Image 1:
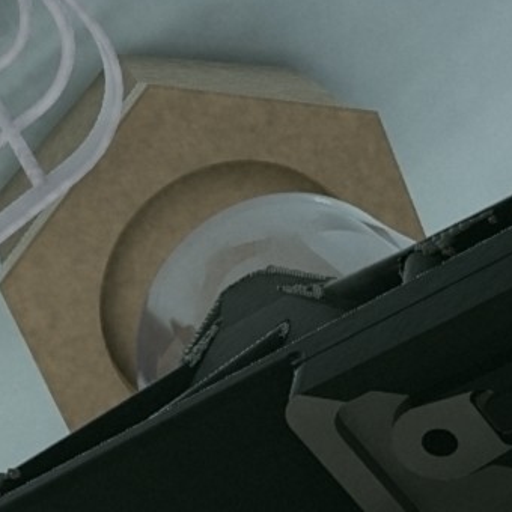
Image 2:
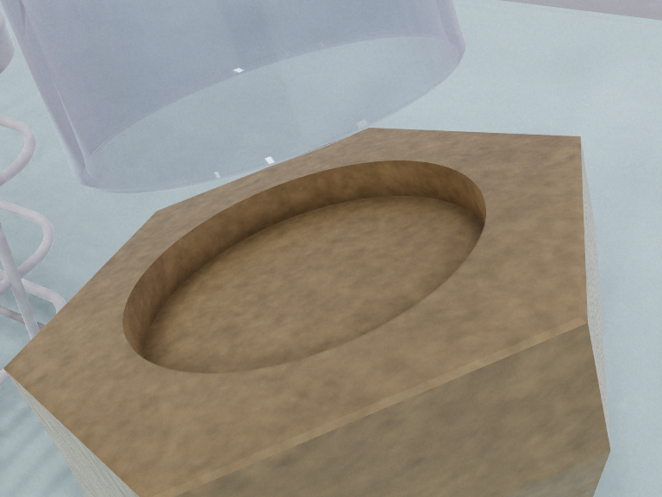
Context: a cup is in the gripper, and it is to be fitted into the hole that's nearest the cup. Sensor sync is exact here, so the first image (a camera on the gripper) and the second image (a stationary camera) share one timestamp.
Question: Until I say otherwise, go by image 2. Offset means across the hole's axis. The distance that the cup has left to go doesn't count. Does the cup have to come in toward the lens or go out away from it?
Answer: out
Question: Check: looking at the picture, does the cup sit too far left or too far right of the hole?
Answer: Too far right
